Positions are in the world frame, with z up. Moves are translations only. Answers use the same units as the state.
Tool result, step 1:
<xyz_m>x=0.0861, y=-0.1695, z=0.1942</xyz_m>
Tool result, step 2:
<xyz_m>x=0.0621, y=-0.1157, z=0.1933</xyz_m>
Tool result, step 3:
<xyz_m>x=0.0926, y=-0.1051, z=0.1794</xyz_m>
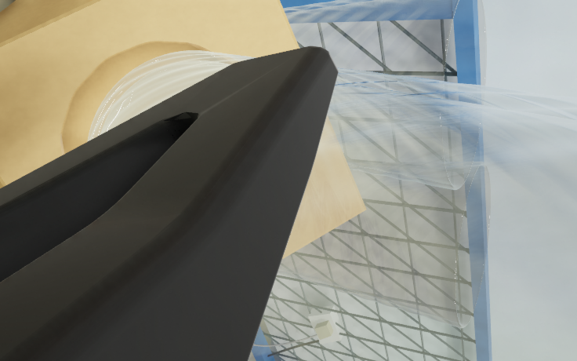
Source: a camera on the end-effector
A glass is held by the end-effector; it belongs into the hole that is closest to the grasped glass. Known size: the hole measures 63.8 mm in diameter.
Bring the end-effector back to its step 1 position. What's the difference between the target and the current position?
x=-0.0065, y=-0.0644, z=0.0148
